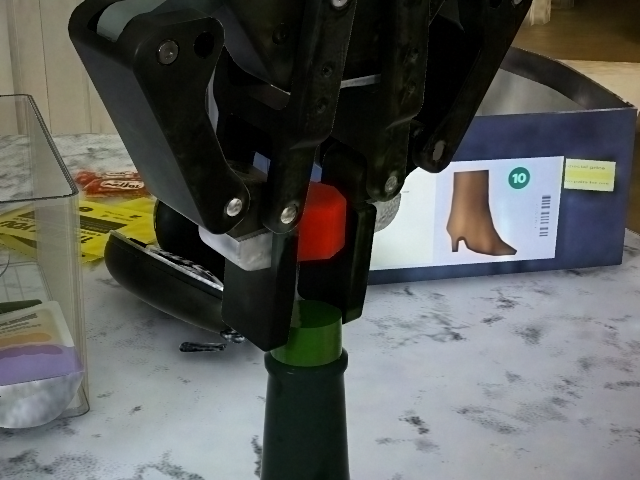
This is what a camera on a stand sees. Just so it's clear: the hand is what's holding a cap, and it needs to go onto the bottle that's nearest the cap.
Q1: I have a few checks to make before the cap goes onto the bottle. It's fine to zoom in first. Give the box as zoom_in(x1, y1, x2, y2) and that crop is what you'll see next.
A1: zoom_in(220, 180, 400, 360)
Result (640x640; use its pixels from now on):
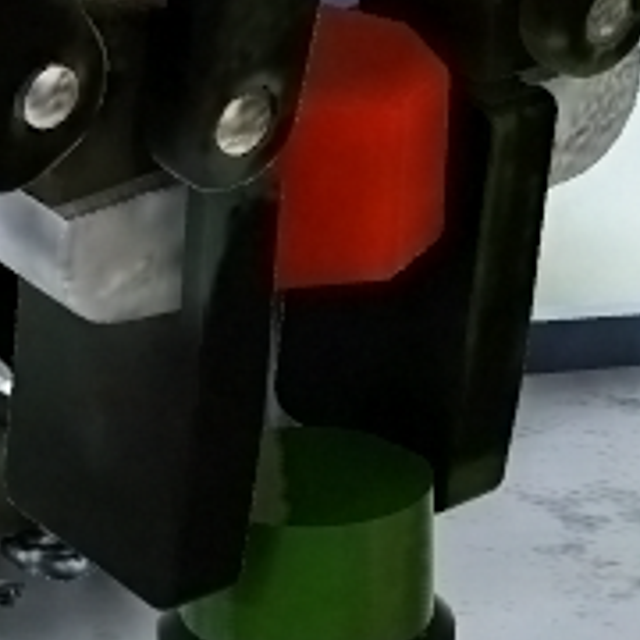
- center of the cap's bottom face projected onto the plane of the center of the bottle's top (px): [283, 470]
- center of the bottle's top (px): [308, 474]
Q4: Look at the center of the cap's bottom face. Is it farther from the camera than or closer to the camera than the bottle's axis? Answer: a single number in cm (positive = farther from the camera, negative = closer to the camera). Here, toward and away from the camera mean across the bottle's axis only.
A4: 0.08
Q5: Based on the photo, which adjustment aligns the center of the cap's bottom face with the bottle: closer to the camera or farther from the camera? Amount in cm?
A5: 0.08 cm closer
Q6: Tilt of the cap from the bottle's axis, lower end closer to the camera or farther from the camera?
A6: farther
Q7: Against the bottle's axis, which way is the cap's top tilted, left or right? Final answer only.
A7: right
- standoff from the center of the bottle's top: 2.10 cm
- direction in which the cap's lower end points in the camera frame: [-0.07, 0.91, 0.41]
